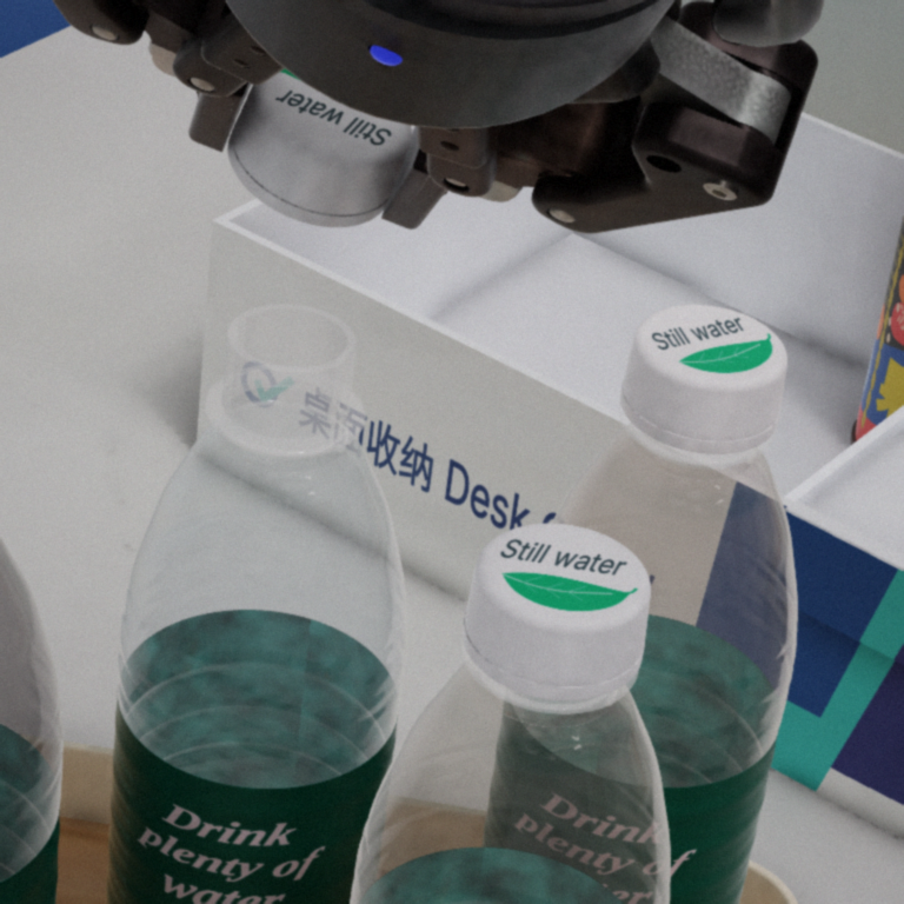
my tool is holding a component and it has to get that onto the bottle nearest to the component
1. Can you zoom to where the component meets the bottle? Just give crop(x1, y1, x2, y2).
crop(60, 0, 530, 470)
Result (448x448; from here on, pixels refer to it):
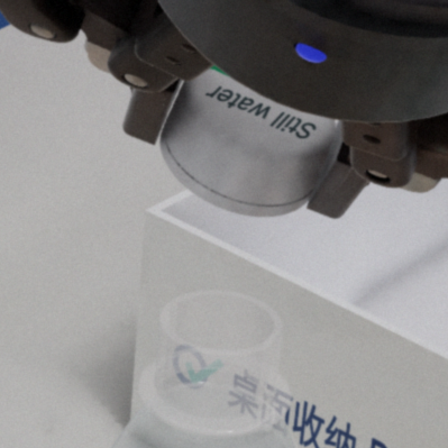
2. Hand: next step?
Tilt the component's upper end 13 degrees left and 9 degrees to the far side, pivoting on its bottom. Move the component 4 mm to the near side. Then guide it straight on.
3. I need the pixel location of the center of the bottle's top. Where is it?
[221, 321]
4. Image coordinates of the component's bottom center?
[237, 162]
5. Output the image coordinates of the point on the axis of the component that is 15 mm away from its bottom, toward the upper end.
[260, 105]
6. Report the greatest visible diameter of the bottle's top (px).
123 px
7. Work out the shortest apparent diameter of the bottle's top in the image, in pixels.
65 px
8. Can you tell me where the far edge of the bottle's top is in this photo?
[224, 289]
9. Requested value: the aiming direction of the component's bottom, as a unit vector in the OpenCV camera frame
[-0.34, 0.68, 0.65]
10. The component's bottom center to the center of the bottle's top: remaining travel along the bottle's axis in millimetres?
35 mm
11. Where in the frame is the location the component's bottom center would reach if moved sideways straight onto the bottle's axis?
[235, 172]
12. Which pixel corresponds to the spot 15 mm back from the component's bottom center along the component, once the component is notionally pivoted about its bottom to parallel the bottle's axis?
[243, 95]
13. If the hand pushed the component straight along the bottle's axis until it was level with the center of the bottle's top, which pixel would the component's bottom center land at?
[223, 310]
